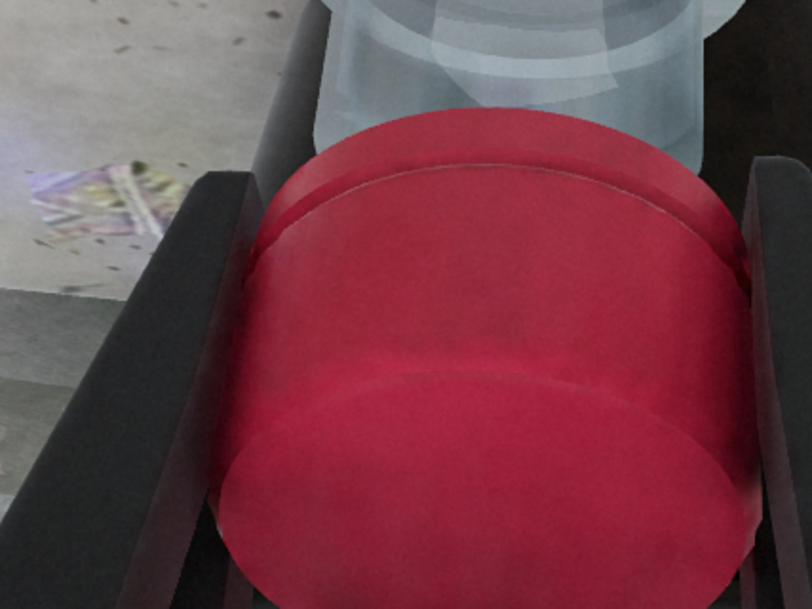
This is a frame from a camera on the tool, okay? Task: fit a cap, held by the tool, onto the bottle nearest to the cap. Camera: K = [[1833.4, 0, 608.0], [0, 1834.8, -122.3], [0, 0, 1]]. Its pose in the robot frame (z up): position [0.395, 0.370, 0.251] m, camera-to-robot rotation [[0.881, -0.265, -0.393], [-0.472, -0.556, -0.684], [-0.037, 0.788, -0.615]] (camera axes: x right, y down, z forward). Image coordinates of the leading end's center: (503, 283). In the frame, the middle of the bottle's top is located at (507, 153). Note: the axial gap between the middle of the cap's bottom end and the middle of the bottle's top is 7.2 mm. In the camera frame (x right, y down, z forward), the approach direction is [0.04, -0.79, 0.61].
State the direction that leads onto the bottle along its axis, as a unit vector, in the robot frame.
[0.00, 0.00, -1.00]
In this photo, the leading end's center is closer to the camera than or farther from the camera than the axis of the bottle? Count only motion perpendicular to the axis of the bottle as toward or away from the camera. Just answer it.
Farther
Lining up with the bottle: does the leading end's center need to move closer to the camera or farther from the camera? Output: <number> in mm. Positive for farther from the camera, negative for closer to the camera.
-4.0
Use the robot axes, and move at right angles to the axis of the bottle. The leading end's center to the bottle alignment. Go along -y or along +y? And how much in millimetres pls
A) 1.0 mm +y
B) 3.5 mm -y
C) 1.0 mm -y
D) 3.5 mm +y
D
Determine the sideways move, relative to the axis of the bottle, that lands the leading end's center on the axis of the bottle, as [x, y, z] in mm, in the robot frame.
[1.9, 3.5, 0.0]
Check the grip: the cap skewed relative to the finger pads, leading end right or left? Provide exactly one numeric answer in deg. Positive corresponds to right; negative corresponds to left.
0
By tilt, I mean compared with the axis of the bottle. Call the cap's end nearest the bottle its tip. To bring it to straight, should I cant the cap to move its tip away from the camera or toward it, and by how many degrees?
Tip toward the camera, 14°
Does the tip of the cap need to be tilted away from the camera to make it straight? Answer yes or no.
no
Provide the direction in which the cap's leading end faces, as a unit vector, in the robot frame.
[-0.13, -0.21, -0.97]
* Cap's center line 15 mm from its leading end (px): (486, 491)
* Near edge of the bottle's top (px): (516, 47)
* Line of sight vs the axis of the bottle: 61°
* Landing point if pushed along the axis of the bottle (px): (510, 183)
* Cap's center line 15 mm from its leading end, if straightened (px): (484, 520)
